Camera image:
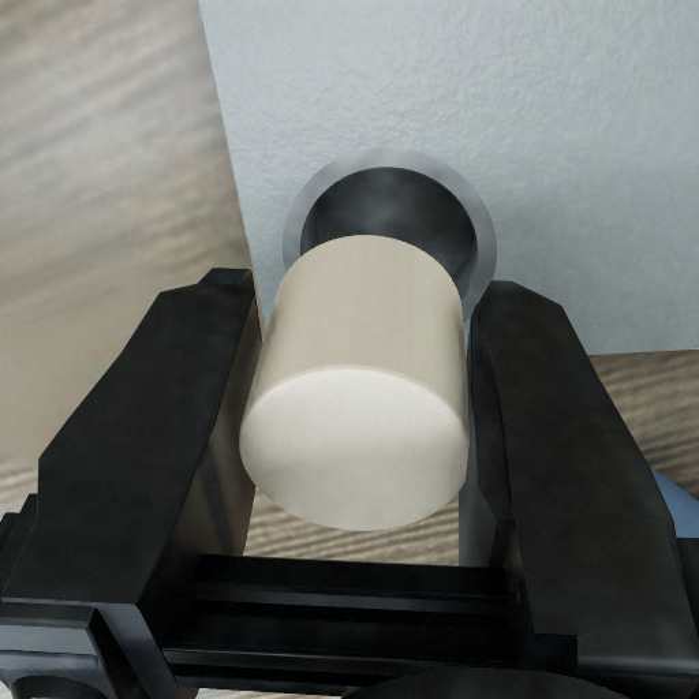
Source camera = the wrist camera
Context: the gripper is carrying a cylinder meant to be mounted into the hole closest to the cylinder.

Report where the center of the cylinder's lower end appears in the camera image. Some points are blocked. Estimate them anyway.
(368, 314)
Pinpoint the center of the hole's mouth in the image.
(387, 255)
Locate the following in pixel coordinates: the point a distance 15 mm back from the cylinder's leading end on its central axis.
(361, 378)
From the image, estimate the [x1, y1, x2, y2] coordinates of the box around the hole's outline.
[300, 167, 477, 334]
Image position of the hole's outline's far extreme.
(368, 332)
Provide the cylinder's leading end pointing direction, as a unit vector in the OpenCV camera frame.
[0.08, -0.62, 0.78]
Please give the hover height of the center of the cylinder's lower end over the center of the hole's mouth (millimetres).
25
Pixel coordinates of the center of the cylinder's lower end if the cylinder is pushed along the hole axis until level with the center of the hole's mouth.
(383, 256)
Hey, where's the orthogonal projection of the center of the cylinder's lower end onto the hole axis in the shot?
(373, 314)
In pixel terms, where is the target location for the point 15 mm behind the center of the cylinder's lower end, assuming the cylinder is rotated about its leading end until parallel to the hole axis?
(355, 363)
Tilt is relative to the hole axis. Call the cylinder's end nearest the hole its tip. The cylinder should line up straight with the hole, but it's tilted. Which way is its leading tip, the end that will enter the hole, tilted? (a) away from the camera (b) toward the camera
b
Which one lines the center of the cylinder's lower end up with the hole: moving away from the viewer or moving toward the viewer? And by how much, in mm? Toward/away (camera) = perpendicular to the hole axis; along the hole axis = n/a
0 mm
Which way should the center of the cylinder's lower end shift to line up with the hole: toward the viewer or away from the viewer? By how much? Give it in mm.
0 mm
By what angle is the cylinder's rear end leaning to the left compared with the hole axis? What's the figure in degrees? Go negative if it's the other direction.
-5
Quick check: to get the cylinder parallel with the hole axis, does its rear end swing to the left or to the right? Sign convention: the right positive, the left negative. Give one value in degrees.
-5
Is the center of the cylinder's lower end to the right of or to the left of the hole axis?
left
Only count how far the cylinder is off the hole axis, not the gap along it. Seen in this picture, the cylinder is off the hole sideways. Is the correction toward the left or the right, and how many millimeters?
Toward the right, 1 mm
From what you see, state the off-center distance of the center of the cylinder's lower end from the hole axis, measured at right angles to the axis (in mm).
1
